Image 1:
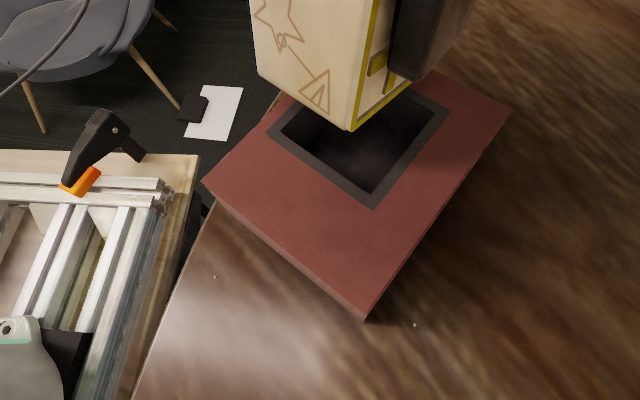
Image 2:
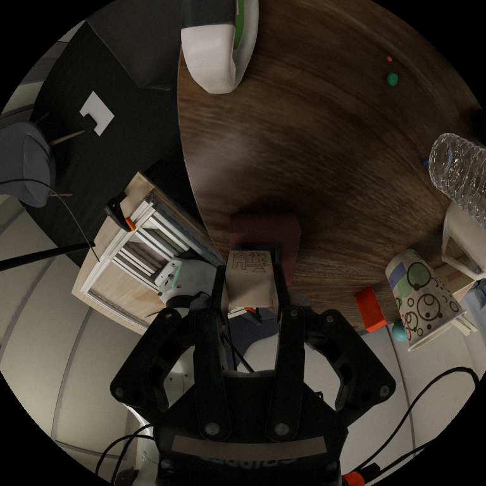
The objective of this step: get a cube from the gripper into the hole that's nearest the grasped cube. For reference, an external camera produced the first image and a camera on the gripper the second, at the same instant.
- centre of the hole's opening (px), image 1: (356, 122)
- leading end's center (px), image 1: (337, 77)
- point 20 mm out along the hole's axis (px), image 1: (358, 66)
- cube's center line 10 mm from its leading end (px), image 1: (342, 40)
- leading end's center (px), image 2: (249, 266)
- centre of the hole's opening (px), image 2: (259, 259)
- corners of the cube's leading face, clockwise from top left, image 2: (228, 250), (269, 249), (268, 281), (231, 282)
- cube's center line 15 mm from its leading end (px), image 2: (249, 278)
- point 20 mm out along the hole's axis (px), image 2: (260, 278)
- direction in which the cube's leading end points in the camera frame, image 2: [0.03, -0.44, 0.90]
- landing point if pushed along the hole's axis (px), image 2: (249, 257)
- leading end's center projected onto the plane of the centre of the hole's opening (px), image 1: (338, 103)
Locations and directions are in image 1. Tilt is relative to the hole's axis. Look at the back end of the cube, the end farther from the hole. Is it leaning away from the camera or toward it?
Away
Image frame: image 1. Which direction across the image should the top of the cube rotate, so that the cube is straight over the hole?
Left
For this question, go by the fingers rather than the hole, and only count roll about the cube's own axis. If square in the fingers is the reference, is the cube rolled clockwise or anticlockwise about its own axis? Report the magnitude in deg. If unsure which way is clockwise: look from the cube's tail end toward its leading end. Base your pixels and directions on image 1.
clockwise, 2 degrees
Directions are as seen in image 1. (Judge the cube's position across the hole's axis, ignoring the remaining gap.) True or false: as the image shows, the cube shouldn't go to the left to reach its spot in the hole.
True
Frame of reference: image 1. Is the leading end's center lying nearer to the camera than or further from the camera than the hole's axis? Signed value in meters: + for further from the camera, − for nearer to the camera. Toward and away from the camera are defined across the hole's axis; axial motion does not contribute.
+0.0068
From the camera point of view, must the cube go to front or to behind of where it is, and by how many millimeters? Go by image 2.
To behind, 2.4 mm
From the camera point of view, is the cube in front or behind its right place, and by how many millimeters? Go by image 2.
In front, 2.4 mm
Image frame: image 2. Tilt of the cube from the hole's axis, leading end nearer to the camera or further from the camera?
further
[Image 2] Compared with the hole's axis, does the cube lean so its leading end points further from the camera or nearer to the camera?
further
